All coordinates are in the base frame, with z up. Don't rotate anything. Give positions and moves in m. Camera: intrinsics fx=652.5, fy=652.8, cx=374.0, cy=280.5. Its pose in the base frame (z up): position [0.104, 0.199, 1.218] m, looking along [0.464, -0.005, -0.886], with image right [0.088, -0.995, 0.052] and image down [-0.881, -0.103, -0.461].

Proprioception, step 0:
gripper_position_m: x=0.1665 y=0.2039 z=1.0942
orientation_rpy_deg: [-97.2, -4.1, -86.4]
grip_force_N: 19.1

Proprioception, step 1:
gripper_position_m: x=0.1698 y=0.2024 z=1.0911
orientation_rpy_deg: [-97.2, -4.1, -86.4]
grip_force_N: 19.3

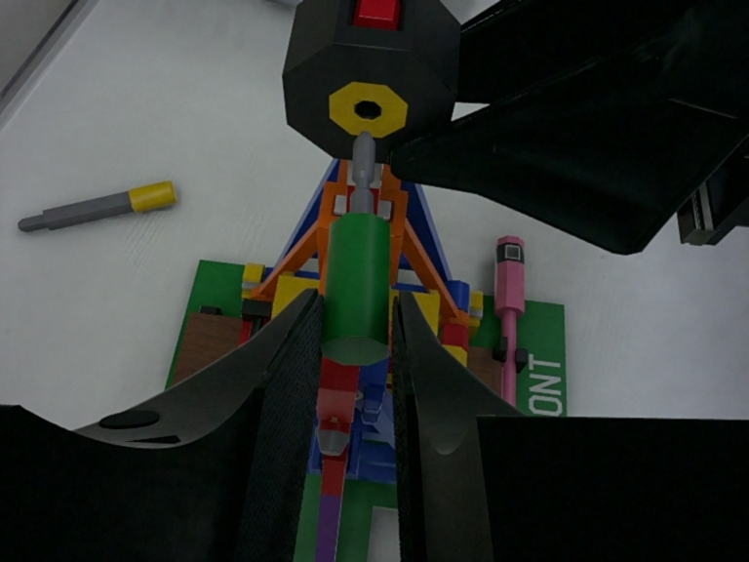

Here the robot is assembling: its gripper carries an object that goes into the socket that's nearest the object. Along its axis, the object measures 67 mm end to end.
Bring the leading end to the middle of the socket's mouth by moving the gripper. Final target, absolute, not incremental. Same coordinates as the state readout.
x=0.1786 y=0.2024 z=1.0907
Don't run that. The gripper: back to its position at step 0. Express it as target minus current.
x=-0.0033 y=0.0015 z=0.0031
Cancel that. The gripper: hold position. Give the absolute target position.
x=0.1698 y=0.2024 z=1.0911
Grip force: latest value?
19.3 N
